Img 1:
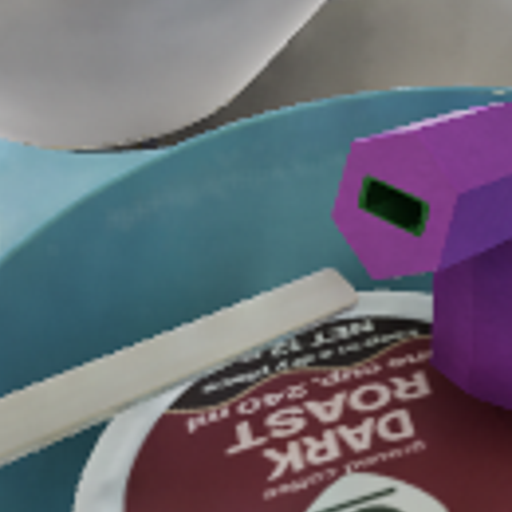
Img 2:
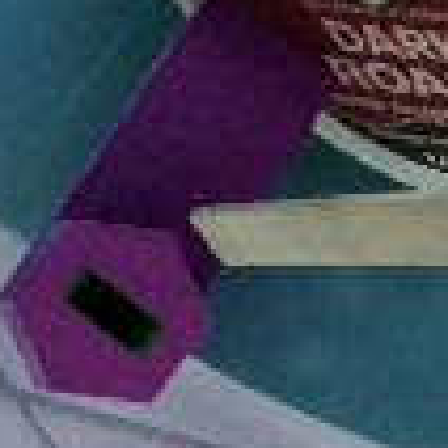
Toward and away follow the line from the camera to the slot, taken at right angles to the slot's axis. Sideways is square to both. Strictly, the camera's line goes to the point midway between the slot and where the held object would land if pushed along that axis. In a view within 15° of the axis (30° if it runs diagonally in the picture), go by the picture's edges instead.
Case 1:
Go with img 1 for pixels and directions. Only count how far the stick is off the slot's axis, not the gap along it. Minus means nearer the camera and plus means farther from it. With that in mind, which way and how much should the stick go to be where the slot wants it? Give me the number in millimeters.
-7.7 mm

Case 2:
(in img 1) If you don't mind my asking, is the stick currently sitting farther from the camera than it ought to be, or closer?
farther

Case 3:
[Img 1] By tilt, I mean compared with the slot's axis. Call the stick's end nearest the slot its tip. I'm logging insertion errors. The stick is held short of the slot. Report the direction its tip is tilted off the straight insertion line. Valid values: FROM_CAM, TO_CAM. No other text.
TO_CAM

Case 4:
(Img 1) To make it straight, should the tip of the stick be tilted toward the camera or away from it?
The tip should be tilted 5° away from the camera.

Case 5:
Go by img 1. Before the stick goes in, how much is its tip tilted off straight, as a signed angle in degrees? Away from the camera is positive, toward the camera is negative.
-5°

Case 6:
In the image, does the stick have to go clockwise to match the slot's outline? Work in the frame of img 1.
No.

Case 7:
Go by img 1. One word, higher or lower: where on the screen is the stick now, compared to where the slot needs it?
lower

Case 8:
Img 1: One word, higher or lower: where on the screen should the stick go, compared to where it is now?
higher

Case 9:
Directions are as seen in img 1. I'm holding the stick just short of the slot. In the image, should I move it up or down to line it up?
up
